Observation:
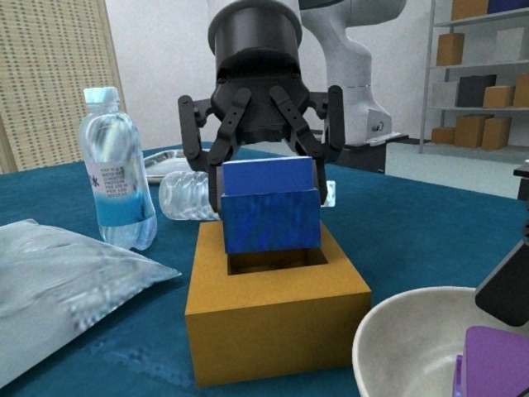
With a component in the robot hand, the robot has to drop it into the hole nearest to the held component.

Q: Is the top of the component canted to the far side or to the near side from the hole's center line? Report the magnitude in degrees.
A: Far side, 11°
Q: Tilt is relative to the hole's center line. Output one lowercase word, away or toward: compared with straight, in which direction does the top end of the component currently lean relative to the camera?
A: away
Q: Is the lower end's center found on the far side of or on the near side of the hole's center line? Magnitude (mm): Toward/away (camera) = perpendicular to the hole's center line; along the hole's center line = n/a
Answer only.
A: Far side, 1.0 mm
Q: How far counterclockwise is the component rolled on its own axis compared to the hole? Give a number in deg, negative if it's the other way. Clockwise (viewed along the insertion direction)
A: -5
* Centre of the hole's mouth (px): [272, 246]
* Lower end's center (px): [271, 238]
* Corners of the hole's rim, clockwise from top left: [226, 232], [305, 224], [329, 263], [227, 275]
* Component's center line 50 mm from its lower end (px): [266, 170]
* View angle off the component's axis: 75°
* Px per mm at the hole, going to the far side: 0.6
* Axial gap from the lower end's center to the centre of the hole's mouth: 6.4 mm
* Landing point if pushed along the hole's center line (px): [271, 245]
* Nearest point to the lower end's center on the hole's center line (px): [271, 238]
